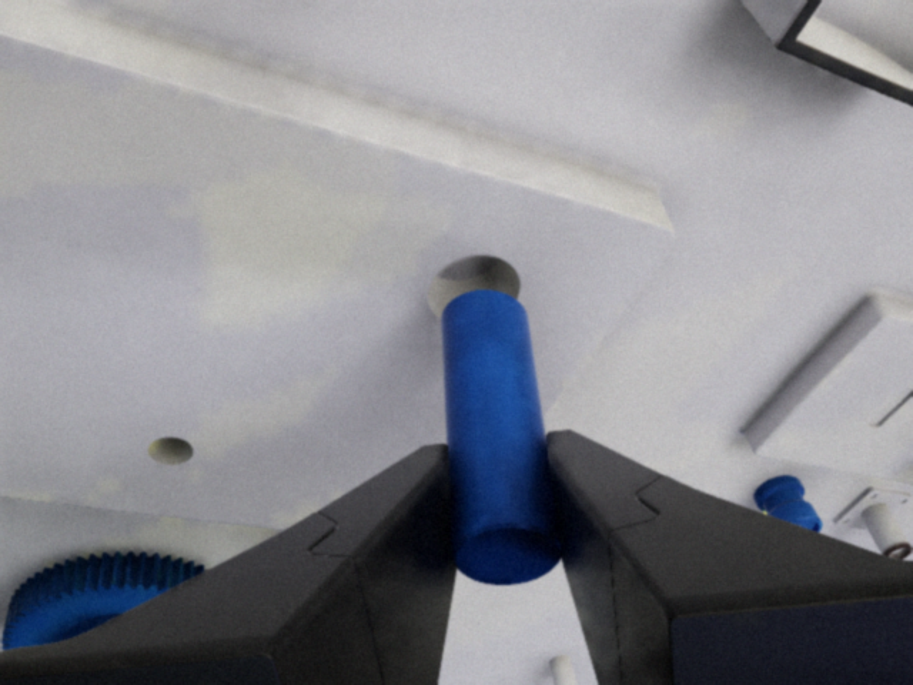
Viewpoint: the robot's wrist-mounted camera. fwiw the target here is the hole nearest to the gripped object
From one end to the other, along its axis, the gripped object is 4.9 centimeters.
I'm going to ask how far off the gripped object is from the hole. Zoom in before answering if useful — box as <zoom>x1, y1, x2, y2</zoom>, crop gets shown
<zoom>270, 200, 690, 620</zoom>
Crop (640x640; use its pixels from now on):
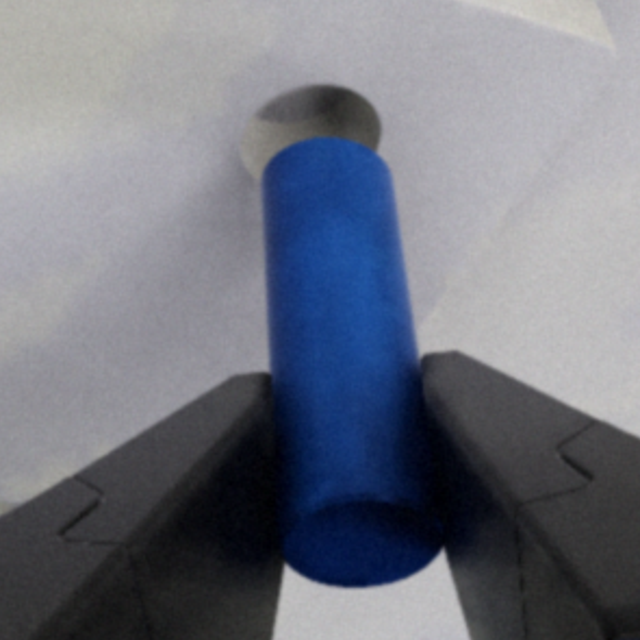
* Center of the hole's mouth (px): (311, 140)
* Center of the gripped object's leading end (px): (326, 182)
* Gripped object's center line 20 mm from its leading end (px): (338, 310)
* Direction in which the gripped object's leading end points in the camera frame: [-0.04, -0.70, 0.71]
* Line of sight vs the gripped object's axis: 44°
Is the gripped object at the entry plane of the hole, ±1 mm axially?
No
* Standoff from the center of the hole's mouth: 9.8 mm
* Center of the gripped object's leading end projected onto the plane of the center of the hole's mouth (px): (313, 128)
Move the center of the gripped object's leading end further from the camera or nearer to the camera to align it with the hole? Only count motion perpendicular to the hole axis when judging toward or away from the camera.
Further
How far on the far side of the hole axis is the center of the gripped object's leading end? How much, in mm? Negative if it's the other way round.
-1.8
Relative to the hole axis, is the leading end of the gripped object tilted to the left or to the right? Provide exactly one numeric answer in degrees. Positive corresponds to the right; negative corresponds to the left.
6
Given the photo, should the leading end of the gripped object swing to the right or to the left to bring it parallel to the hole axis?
Left
